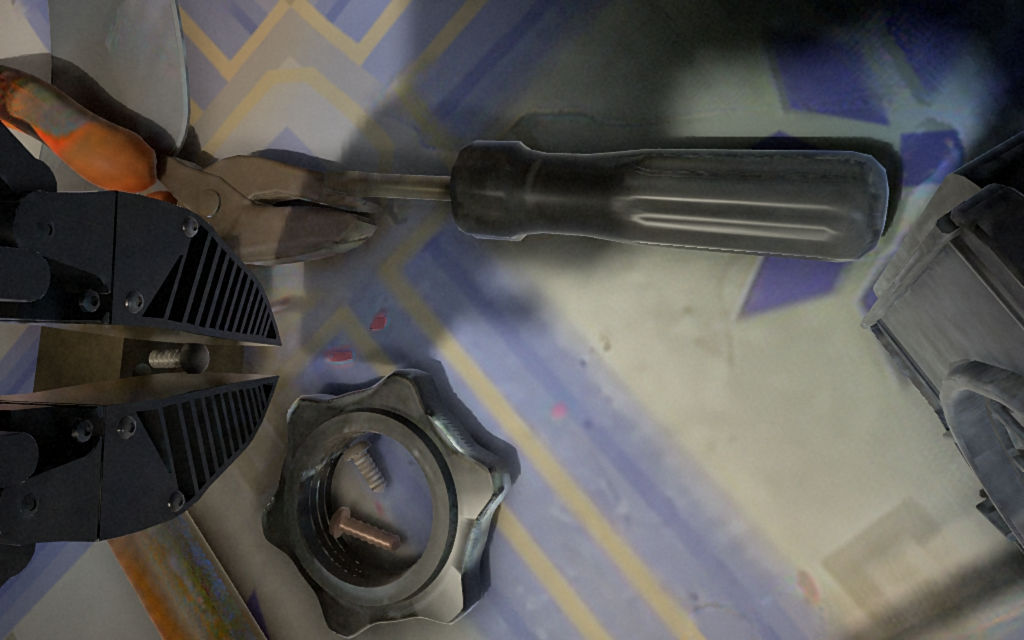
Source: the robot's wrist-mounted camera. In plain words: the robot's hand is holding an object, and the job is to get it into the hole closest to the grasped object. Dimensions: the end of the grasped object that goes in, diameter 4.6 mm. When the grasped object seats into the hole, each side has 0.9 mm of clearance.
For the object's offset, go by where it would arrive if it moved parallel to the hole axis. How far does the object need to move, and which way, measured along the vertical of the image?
4.2 mm toward the bottom
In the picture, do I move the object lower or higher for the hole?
Move it lower in the picture.
